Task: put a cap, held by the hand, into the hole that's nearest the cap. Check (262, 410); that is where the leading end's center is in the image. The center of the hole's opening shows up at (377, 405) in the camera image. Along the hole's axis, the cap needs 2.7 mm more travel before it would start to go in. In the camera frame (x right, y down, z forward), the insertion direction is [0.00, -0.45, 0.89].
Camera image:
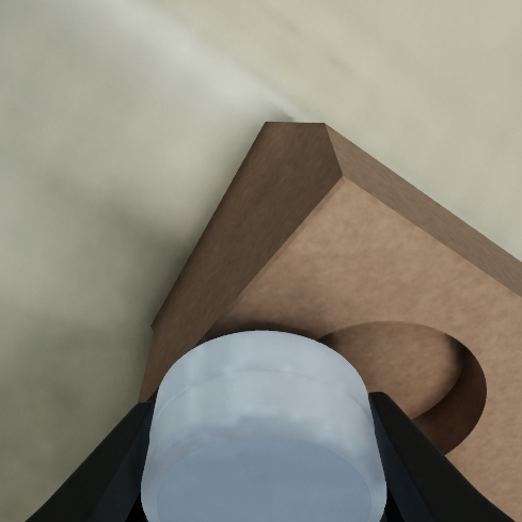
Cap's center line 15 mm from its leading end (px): (263, 480)
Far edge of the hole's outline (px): (382, 475)
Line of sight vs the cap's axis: 48.6 deg
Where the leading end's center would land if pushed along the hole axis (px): (261, 399)
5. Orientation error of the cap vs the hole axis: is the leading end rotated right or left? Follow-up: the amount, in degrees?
0.5 deg right
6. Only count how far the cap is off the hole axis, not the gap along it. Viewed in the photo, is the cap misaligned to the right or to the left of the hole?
Left
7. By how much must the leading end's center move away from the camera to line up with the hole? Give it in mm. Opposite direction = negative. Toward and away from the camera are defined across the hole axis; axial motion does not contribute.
5
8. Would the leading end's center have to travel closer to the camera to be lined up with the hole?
No
